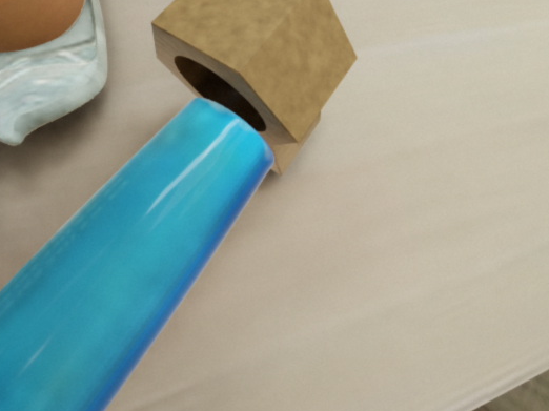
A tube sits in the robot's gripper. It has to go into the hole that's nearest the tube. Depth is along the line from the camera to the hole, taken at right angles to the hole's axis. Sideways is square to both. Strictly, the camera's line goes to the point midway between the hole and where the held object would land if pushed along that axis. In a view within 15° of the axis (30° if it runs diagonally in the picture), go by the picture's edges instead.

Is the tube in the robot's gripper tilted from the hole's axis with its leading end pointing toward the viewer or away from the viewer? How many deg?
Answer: 7° away
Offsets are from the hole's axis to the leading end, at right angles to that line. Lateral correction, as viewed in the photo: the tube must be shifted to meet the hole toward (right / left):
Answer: Left
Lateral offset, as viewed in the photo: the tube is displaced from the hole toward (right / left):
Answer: Right
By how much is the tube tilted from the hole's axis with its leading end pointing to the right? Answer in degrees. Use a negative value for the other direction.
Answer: 1
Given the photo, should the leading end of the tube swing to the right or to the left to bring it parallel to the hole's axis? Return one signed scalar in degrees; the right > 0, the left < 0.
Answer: -1
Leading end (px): (233, 132)
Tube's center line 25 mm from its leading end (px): (193, 180)
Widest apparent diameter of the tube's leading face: 104 px
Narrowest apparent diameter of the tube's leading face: 30 px
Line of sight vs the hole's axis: 77°
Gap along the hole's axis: 9.4 mm
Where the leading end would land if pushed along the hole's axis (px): (247, 115)
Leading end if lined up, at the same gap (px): (206, 113)
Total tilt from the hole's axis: 7°
